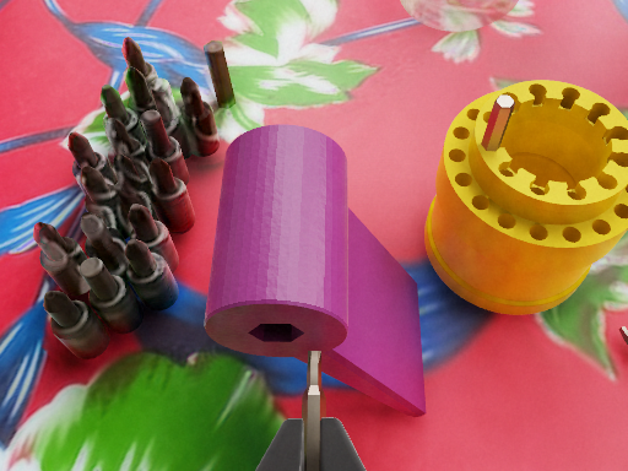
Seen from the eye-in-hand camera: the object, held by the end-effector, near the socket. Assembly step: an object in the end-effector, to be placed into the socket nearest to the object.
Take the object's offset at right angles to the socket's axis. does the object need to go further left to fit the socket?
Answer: yes
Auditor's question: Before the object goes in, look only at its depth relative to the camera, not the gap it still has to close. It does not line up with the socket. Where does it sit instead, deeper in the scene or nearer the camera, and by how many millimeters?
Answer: Deeper in the scene, 7.3 mm
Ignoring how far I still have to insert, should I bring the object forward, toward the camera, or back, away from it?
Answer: I should bring it forward.
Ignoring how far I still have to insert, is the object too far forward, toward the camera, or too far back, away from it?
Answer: It's too far back.
